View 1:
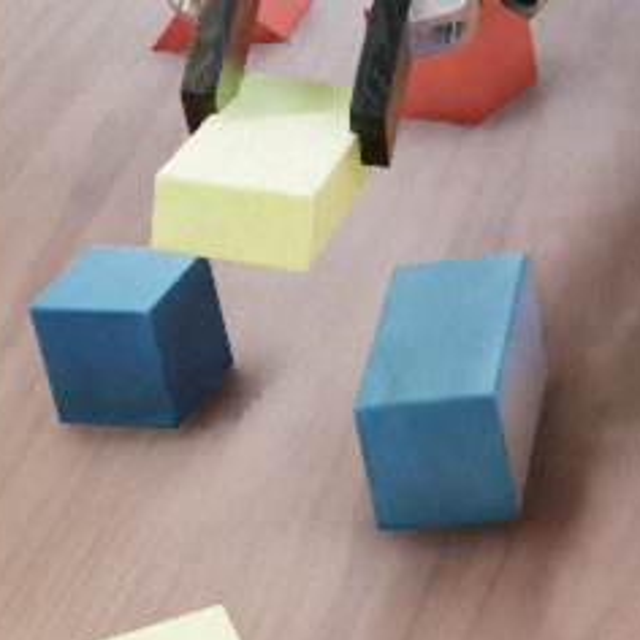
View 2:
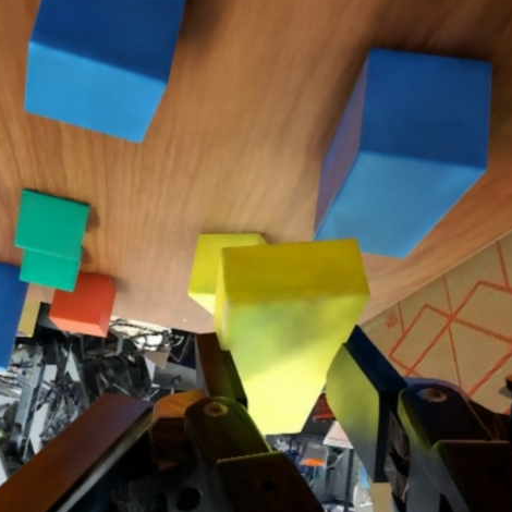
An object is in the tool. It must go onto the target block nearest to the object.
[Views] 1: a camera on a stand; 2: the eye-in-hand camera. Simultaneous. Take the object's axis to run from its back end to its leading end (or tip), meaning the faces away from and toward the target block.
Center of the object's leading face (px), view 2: [264, 333]
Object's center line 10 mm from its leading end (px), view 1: [278, 152]
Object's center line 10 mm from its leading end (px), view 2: [270, 367]

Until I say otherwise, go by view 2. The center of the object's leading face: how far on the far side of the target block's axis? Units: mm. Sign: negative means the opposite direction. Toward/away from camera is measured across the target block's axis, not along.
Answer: 5.4

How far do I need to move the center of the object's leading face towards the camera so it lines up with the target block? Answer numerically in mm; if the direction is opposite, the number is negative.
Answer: 5.4
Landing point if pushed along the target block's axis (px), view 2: [282, 213]
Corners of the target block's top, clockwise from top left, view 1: [393, 263], [530, 249], [495, 394], [348, 408]
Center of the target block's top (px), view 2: [384, 214]
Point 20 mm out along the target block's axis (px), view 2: [377, 284]
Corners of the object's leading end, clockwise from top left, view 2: [219, 246], [357, 236], [294, 389], [204, 395]
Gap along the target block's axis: 35.6 mm
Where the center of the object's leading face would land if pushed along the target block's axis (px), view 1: [309, 361]
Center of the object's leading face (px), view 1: [273, 202]
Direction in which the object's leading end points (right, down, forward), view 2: [-0.06, -0.87, 0.49]
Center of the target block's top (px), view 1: [442, 326]

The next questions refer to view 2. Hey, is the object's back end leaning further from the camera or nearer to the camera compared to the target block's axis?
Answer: Nearer

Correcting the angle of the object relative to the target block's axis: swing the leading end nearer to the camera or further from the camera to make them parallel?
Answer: Nearer
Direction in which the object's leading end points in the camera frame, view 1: [-0.10, 0.93, 0.35]
